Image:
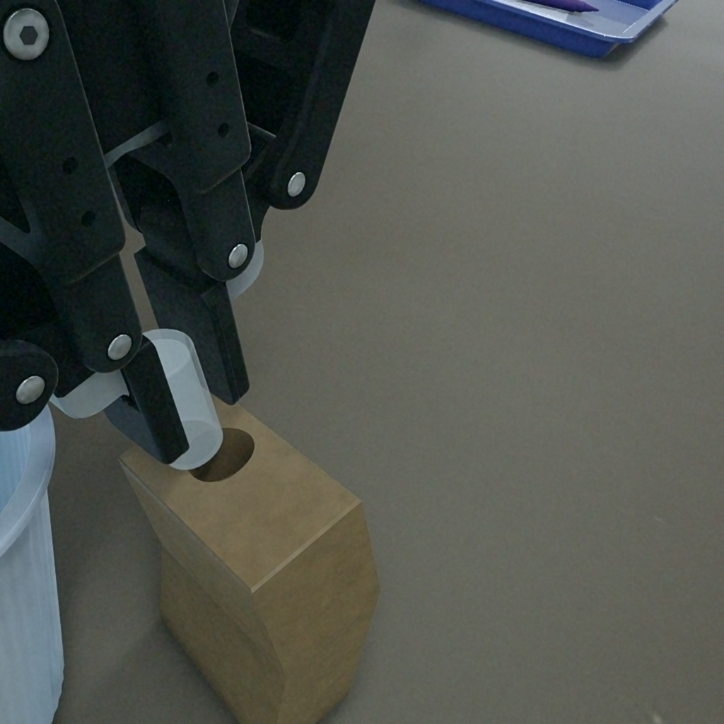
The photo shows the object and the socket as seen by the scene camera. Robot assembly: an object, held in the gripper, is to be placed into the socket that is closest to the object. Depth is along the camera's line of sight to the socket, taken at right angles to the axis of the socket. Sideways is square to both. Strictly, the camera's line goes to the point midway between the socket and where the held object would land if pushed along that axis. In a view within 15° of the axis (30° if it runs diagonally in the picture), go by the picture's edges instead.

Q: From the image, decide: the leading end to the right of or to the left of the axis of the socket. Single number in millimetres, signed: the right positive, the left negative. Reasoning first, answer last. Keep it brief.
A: Leading end at (190, 441), socket at (218, 453)
Gap along the axis ≈ 3.6 mm
Pushed straight in, it lands at (194, 451)
Its miss has a component of 22.2 px to the left
Scale that way ≈ 4.12 px/mm
Offset = 22.2 / 4.12 = 5.4 mm
=> -5.4
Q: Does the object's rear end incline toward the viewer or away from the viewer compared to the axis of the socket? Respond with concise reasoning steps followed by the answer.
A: If it were straight, the object would be seen about 46° from end-on
It's seen about 36° from end-on
Its rear end leans 46 - 36 = 10° toward the viewer, so its leading end points away from the viewer
=> Toward
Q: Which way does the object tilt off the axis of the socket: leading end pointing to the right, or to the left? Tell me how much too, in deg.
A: 2 degrees left
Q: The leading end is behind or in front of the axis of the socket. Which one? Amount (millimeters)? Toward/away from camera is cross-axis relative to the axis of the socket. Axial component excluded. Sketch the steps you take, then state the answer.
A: Leading end at (190, 441), socket at (218, 453)
Gap along the axis ≈ 3.6 mm
Pushed straight in, it lands at (194, 451)
Its miss has a component of 10.9 px away from the viewer
Scale that way ≈ 2.85 px/mm
Offset = 10.9 / 2.85 = 3.8 mm
=> 3.8 mm behind
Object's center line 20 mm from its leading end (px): (173, 392)
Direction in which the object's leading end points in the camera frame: [0.03, 0.63, 0.77]
